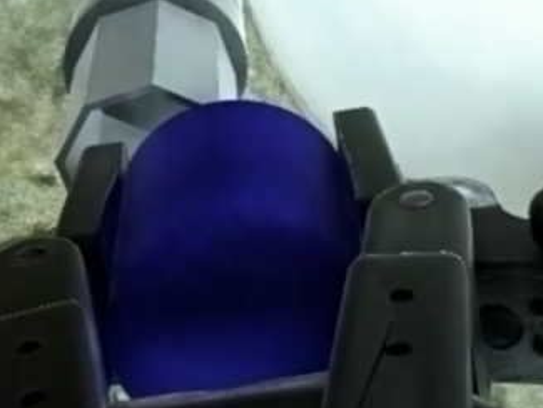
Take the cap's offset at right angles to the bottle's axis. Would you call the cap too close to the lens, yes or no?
No

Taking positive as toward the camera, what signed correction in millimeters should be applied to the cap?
+1.4 mm

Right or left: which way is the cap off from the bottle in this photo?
It's off to the right.

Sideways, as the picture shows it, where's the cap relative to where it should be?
Too far right

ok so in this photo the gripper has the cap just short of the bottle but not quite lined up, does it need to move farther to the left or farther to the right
farther to the left
